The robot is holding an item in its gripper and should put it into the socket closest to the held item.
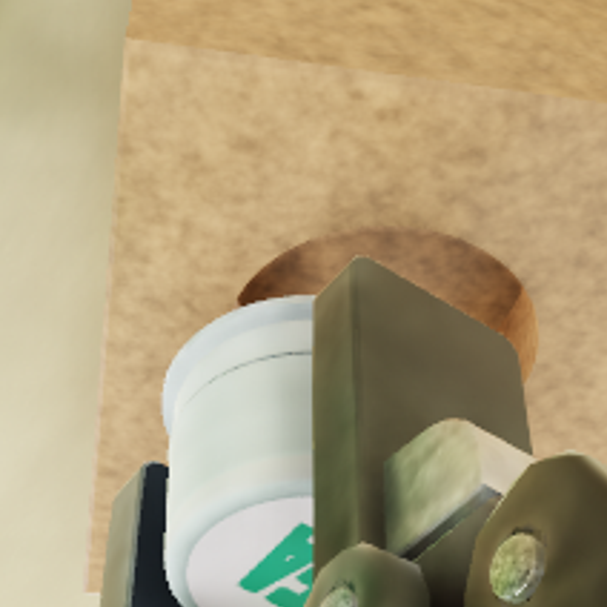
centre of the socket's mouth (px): (381, 347)
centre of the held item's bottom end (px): (310, 403)
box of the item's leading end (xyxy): [163, 294, 459, 497]
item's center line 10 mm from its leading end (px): (311, 472)
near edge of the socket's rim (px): (381, 225)
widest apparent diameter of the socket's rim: 314 px
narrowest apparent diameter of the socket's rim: 225 px
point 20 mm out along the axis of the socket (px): (386, 471)
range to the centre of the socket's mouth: 16.9 cm
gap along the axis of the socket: 1.60 cm
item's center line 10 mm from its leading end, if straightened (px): (310, 472)
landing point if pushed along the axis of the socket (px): (311, 306)
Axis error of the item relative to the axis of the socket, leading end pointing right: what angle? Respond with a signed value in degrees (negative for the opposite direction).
-1
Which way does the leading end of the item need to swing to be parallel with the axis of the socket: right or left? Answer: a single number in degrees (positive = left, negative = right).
-1
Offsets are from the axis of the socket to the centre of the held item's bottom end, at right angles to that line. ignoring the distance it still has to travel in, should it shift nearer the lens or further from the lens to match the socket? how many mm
further from the lens, 7.0 mm
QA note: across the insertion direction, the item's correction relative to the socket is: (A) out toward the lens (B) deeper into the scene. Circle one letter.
B
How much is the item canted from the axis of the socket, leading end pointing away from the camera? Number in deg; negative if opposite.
0
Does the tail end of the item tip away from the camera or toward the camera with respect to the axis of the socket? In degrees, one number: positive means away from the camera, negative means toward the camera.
0
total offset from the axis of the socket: 1.08 cm
